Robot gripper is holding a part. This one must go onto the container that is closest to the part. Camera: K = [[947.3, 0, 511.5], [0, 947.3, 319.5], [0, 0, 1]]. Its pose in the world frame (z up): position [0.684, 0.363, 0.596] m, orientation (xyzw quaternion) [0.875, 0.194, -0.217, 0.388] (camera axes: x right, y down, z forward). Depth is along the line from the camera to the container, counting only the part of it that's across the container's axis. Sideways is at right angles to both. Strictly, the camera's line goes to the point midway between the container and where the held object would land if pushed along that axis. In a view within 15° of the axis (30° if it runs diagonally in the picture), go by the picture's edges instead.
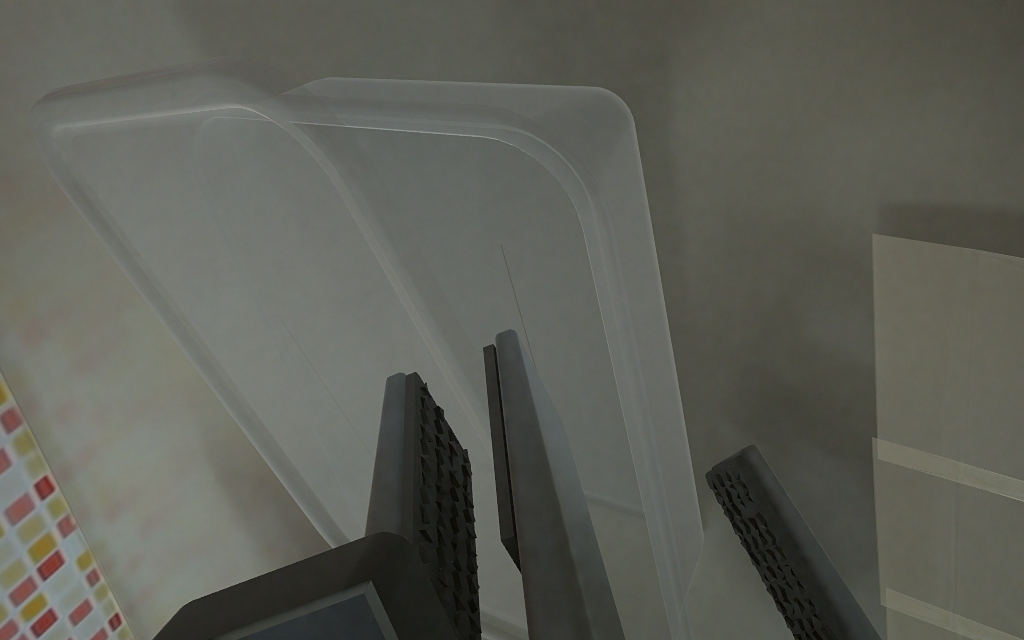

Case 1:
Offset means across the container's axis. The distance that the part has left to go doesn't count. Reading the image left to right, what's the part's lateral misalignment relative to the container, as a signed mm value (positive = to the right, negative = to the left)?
-20.0 mm

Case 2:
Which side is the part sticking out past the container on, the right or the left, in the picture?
left

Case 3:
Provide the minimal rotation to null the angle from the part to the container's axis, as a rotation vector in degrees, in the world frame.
[-6, 2, 0]

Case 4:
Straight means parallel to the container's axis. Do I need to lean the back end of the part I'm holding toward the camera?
Yes.

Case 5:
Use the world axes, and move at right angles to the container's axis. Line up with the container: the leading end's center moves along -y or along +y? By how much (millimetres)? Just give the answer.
-y, 7.5 mm

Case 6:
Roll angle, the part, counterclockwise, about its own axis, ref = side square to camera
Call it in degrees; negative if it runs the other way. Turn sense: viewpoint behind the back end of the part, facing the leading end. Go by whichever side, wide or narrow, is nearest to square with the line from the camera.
-32

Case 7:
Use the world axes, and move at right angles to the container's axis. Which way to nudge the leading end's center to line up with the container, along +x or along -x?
+x
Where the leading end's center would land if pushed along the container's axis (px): (385, 360)

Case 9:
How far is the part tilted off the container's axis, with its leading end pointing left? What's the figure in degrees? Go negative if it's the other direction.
0

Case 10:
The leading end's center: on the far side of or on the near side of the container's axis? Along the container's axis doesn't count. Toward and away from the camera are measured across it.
Near side
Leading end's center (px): (343, 402)
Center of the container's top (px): (443, 417)

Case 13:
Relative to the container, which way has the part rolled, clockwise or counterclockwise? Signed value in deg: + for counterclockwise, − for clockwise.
+9

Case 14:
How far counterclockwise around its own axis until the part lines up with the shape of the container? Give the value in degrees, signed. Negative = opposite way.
-9
